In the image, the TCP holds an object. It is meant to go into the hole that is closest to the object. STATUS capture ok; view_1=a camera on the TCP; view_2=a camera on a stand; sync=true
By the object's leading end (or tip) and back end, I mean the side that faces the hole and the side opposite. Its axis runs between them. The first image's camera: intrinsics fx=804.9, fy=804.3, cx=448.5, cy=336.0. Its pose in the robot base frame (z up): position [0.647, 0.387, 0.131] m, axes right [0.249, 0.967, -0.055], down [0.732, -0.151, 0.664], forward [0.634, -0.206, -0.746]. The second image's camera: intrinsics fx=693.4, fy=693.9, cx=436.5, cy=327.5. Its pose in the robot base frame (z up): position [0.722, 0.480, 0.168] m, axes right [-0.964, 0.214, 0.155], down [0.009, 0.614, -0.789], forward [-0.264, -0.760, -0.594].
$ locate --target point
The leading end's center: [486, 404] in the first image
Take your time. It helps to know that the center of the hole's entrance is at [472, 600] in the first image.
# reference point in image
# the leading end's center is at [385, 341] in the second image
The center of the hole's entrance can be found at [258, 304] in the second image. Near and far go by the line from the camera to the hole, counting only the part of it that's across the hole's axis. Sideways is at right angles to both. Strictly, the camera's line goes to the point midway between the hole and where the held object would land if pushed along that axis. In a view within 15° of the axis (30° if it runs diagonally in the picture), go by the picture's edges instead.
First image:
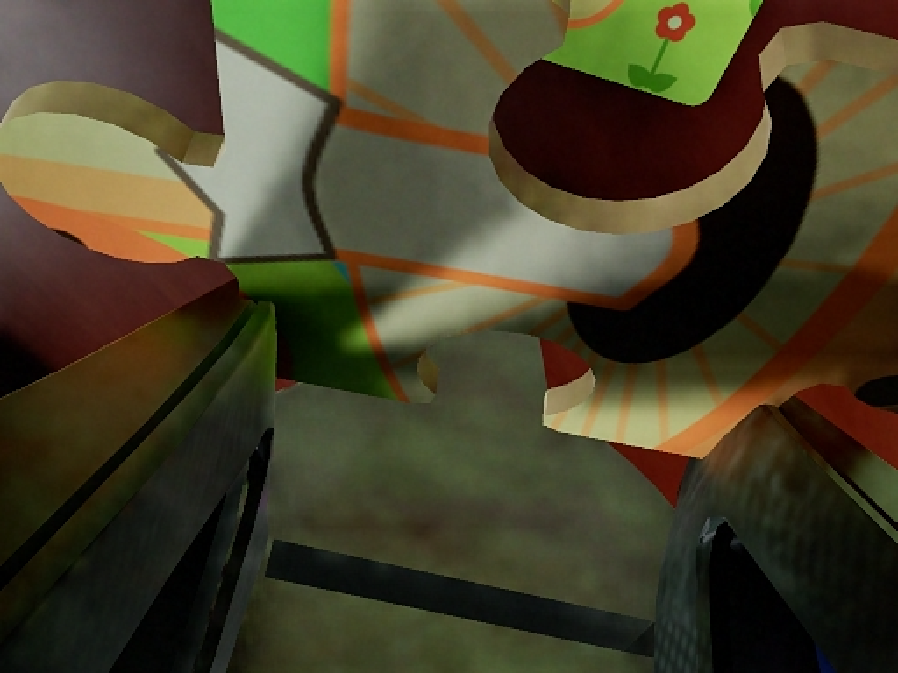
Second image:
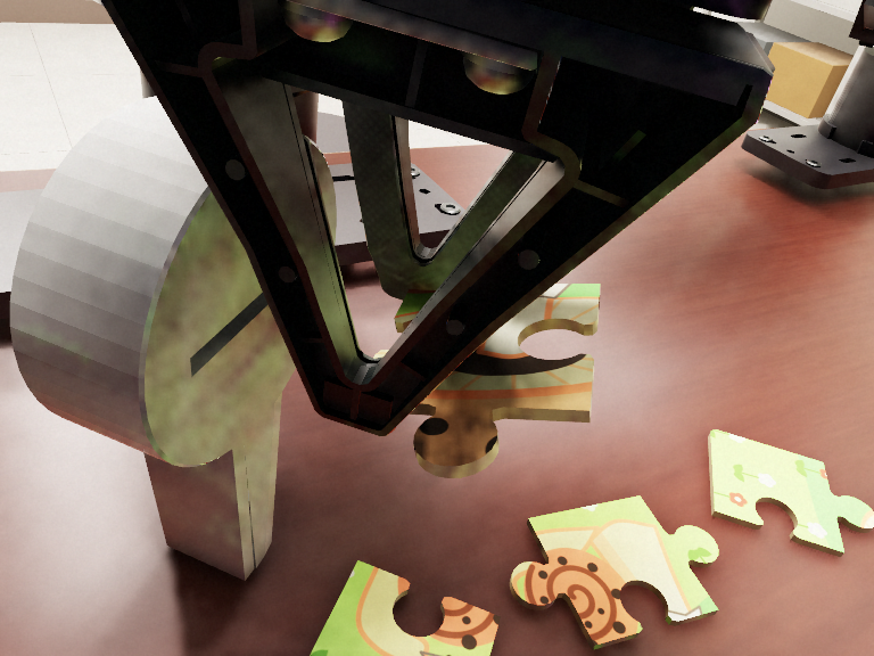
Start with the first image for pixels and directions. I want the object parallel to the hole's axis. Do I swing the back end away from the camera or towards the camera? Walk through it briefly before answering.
If it were straight, the object would be seen about 47° from end-on
It's seen about 28° from end-on
Its back end leans 47 - 28 = 19° towards the camera, so its leading end points away from the camera
Answer: away

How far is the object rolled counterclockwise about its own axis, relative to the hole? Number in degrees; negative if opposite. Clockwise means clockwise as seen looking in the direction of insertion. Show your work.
Across its leading end, its midline runs from [250, 359] to [710, 447]
Matched to the hole, that would run from [250, 360] to [710, 445]
So it's rolled about 0°
Answer: 0

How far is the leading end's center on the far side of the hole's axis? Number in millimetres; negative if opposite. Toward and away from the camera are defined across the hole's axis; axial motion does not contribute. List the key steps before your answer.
The first image: leading end at [486, 404], hole at [472, 600]
The second image: leading end at [385, 341], hole at [258, 304]
Let g be the gap along the axis, d the offset away from the first image's camera, and s the offset to the right in the first image
s ≈ -8.4 mm
In the first image it looks 13.8 mm out along the axis: 0.57 g + 0.82 d + 0.07 s = 13.8
In the second image it looks 25.4 mm out along the axis: 0.91 g + 0.12 d - 0.41 s = 25.4
Solving: g = 24.0 mm, d = 0.9 mm
Answer: 0.9

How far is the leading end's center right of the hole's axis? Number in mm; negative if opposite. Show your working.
Leading end at [486, 404], hole at [472, 600]
Gap along the axis ≈ 24.2 mm
Pushed straight in, it lands at [407, 551]
Its miss has a component of 80.9 px left
Scale that way ≈ 9.69 px/mm
Offset = 80.9 / 9.69 = 8.3 mm
Answer: -8.3

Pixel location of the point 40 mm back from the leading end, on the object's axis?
[679, 18]

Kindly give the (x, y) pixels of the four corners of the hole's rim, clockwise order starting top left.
[273, 538], [654, 621], [660, 659], [264, 576]

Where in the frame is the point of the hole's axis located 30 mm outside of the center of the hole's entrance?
[598, 416]

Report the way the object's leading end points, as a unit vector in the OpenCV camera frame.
[-0.17, 0.49, 0.85]

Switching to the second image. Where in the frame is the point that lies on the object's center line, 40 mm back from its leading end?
[592, 344]

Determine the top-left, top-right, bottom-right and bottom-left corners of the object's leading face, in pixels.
[411, 284], [413, 294], [353, 411], [351, 400]

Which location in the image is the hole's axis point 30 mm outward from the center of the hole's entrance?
[401, 356]

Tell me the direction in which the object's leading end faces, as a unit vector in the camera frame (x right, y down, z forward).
[-0.96, -0.01, 0.27]

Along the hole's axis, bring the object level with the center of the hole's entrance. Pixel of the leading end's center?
[278, 302]
